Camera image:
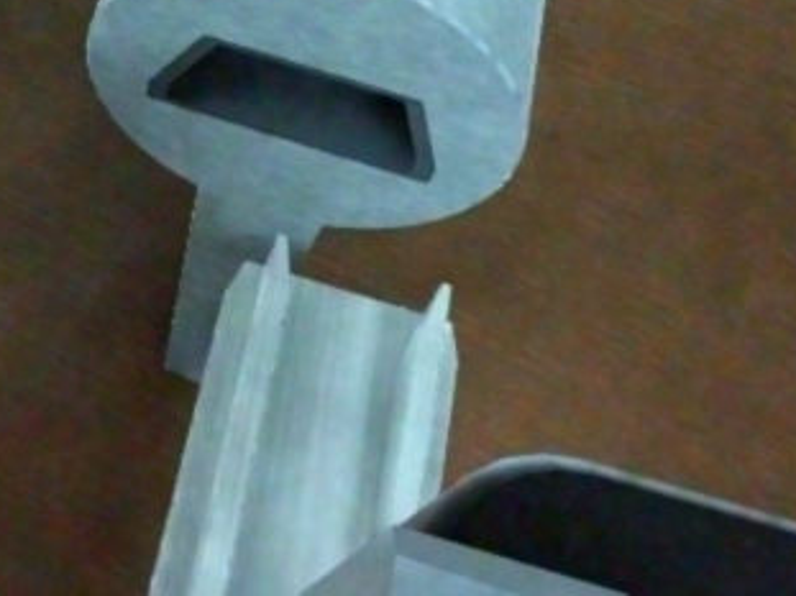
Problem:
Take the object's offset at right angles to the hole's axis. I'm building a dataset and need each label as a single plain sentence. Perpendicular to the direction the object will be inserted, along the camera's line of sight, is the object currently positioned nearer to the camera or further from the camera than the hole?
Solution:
It is positioned further from the camera.
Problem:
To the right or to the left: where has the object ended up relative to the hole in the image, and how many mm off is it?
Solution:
To the right, 11 mm
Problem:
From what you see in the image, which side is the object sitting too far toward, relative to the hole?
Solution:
The right
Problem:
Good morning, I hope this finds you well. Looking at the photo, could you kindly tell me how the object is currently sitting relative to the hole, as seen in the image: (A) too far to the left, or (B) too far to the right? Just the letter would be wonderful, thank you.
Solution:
B
